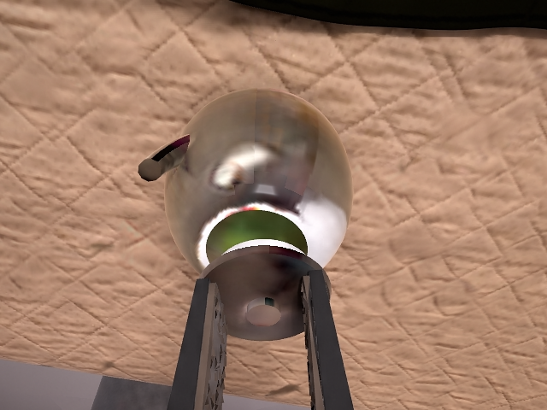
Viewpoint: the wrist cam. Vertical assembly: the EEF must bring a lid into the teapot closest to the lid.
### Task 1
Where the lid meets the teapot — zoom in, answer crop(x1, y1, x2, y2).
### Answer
crop(160, 160, 350, 350)
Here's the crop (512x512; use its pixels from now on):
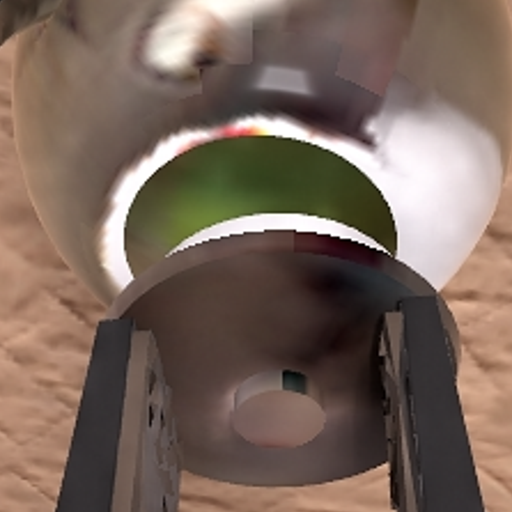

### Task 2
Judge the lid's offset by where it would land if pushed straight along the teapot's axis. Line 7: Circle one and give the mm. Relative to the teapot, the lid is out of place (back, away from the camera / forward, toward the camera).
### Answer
Forward, toward the camera, 3.4 mm

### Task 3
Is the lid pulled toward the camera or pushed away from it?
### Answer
pulled

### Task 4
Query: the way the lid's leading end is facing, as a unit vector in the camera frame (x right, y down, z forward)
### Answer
[-0.02, -0.61, 0.79]

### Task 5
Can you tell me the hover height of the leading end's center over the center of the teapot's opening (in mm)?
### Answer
17.4 mm

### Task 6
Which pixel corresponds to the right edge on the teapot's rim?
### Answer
(397, 250)

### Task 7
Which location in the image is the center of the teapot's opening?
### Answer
(260, 246)

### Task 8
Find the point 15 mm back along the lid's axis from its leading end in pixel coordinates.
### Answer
(279, 403)

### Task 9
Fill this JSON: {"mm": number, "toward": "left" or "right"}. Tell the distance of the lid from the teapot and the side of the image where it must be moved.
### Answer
{"mm": 2.8, "toward": "left"}

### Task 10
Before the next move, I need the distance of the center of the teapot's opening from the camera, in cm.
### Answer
17.9 cm

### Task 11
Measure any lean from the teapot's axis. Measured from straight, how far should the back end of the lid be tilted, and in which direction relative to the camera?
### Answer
3°, toward the camera

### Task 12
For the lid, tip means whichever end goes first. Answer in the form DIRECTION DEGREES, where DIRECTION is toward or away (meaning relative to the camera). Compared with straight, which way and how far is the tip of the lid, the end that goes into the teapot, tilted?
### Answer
toward 3

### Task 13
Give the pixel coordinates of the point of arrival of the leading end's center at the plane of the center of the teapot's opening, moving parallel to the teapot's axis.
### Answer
(280, 228)

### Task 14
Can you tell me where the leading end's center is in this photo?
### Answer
(279, 313)

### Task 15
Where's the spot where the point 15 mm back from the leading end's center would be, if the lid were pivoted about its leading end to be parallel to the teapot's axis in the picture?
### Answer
(277, 398)
